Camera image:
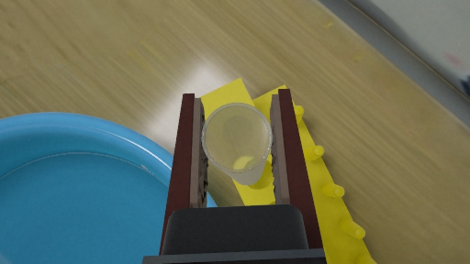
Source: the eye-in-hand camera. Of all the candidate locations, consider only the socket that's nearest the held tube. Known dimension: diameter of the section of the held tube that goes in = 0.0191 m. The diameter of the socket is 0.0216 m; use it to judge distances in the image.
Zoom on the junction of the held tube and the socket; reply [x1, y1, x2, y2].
[200, 110, 310, 220]
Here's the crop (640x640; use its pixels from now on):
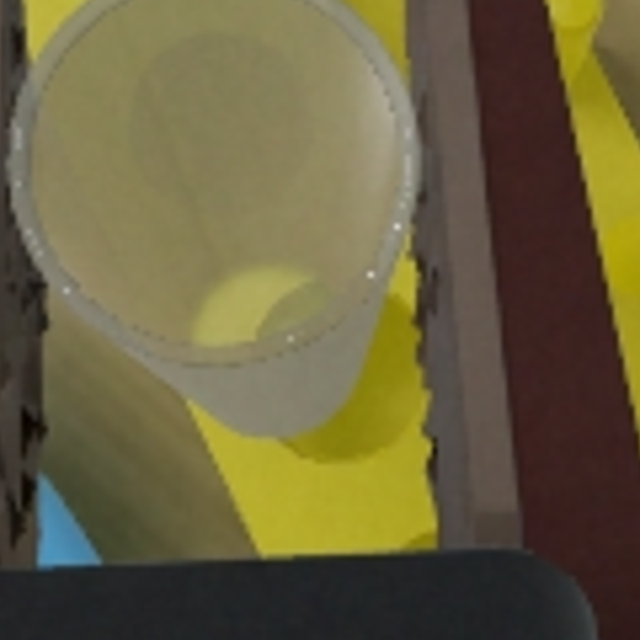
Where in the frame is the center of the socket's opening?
(340, 370)
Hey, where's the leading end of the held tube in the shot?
(272, 352)
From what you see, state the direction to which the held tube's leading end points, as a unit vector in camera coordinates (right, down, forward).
[0.04, 0.12, 0.99]
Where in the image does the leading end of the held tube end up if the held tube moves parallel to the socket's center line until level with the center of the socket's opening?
(276, 352)
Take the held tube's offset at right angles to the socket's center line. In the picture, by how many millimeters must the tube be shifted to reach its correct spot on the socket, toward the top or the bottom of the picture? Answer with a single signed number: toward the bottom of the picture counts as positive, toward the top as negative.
+2.0 mm
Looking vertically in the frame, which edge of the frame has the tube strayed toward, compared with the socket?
The top edge
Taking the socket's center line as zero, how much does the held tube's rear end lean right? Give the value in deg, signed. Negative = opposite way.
1
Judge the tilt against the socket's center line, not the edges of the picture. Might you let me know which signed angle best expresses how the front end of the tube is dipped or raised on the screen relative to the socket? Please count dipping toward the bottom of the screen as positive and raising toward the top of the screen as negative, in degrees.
+2°
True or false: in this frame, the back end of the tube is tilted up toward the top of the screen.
True
